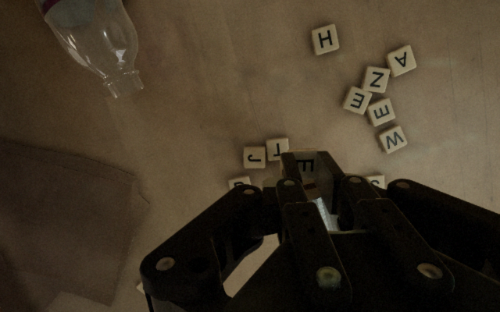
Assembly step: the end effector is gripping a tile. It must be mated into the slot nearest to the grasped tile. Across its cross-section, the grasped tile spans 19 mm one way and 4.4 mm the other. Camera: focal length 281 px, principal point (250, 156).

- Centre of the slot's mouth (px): (304, 187)
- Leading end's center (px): (302, 178)
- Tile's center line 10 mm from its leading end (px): (303, 163)
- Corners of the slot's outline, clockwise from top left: (285, 189), (321, 180), (324, 185), (287, 195)
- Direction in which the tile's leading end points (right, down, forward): [0.04, 0.93, 0.36]
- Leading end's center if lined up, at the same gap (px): (300, 173)
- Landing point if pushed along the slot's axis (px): (306, 193)
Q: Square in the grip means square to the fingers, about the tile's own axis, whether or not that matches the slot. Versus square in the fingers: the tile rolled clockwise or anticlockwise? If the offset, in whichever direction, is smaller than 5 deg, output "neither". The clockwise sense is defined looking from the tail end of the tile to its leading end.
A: neither
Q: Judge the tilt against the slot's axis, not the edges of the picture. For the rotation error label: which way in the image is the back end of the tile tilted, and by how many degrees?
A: Right, 15°
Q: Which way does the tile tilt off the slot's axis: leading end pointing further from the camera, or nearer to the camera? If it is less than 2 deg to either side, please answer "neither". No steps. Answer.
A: Further
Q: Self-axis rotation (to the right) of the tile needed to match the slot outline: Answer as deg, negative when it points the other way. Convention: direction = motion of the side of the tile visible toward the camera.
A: 0
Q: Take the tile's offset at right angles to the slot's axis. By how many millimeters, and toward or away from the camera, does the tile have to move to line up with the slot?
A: 11 mm away from the camera.
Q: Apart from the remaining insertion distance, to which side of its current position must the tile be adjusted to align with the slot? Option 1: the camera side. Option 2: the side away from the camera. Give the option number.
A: 2
